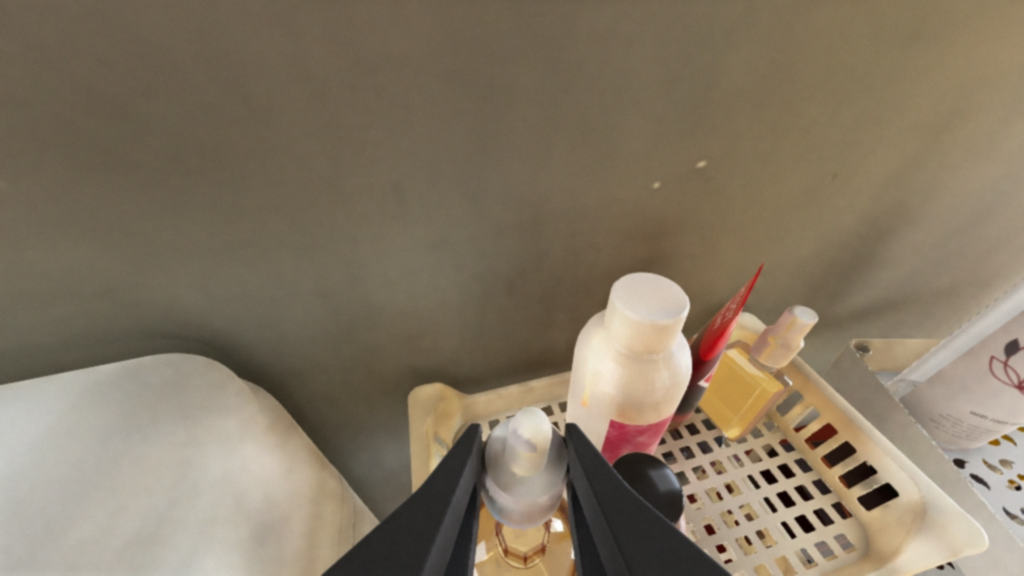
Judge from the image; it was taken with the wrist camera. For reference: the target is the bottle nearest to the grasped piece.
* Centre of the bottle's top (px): (522, 522)
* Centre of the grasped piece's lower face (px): (522, 481)
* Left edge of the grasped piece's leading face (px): (480, 480)
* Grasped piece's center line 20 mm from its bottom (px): (522, 451)
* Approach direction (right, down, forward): [0.02, 0.75, 0.66]
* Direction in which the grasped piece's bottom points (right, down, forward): [0.02, 0.74, 0.67]
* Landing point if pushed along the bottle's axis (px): (522, 517)
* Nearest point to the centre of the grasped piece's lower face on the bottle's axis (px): (522, 487)
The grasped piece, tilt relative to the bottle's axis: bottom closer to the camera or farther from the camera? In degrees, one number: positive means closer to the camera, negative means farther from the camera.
-1
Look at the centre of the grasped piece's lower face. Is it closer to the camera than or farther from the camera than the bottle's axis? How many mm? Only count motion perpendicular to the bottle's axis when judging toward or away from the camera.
2 mm farther
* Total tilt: 1°
